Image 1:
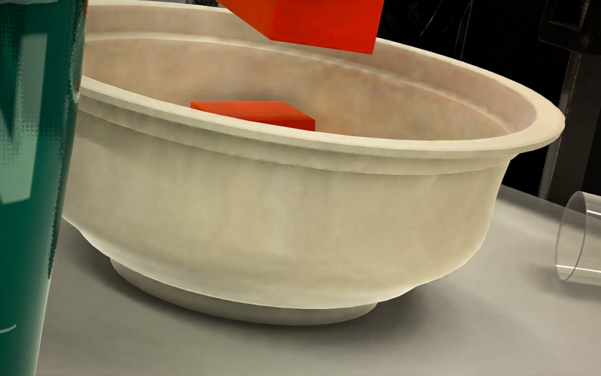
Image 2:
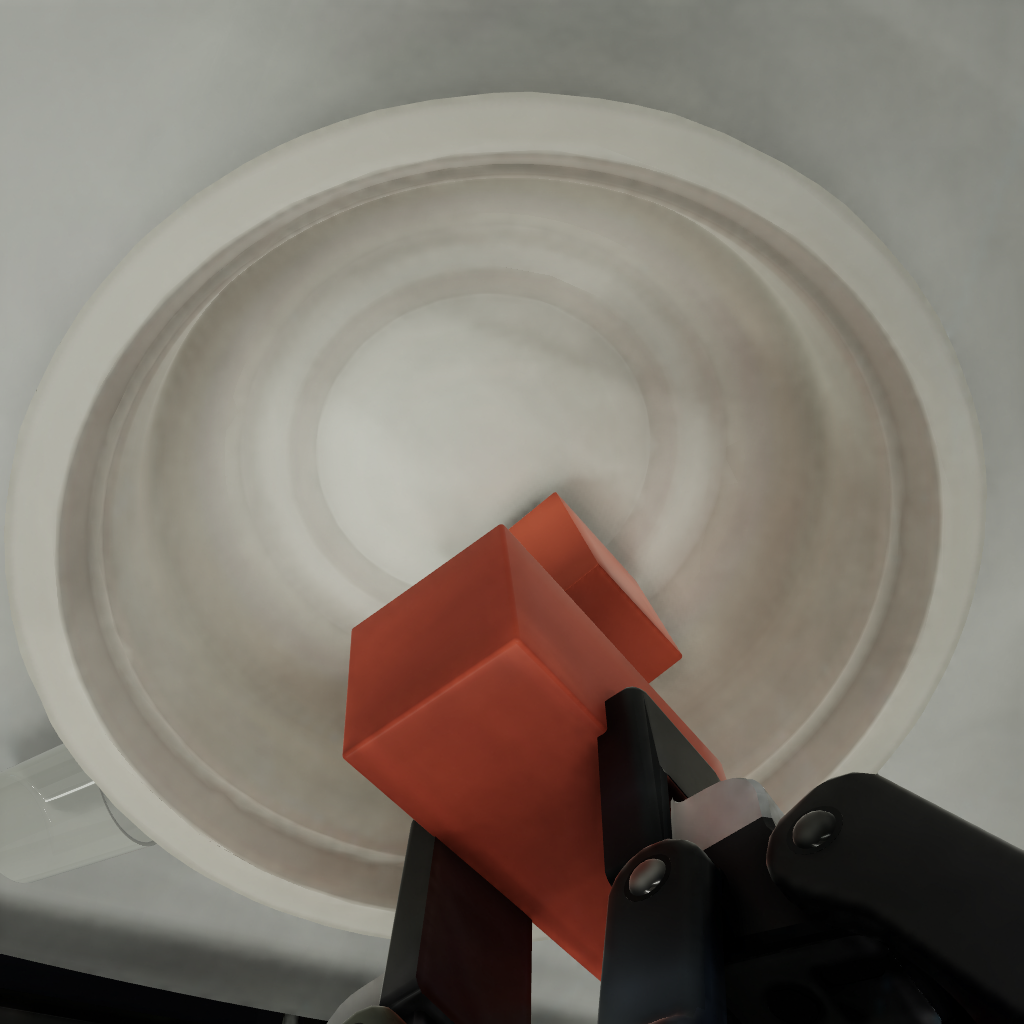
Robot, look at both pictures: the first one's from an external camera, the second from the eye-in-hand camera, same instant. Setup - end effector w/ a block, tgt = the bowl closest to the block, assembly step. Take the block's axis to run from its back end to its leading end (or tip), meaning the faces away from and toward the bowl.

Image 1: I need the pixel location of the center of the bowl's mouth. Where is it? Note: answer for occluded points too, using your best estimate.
(279, 65)
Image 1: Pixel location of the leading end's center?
(286, 24)
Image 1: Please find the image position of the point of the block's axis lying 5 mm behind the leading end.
(290, 7)
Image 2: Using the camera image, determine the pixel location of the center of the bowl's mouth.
(513, 600)
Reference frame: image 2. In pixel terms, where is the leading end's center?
(544, 697)
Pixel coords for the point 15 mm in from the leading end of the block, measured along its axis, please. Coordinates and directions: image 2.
(554, 761)
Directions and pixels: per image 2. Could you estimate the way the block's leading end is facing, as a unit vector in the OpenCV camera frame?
[-0.07, -0.49, 0.87]
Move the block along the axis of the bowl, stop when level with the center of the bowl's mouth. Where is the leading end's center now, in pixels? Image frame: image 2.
(537, 665)
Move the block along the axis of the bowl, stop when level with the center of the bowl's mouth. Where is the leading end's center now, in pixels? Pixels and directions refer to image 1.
(281, 56)
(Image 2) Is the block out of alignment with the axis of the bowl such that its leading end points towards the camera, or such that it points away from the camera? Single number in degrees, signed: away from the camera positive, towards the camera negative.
-1.6
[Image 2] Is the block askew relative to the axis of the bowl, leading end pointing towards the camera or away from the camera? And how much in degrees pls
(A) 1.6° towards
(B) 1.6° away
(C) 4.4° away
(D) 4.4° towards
A
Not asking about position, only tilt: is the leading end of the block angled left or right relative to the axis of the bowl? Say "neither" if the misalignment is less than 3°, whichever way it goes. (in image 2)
neither
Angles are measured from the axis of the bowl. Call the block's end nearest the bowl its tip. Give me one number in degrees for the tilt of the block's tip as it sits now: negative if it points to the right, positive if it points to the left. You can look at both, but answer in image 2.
-1.9°
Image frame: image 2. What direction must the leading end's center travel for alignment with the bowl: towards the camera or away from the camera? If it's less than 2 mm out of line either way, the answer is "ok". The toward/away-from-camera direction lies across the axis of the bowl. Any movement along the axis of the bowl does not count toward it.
Towards
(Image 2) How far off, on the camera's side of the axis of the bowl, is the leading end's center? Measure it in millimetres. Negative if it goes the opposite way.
-13
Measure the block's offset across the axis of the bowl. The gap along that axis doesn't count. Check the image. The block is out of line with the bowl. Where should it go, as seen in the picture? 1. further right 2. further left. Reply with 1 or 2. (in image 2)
2
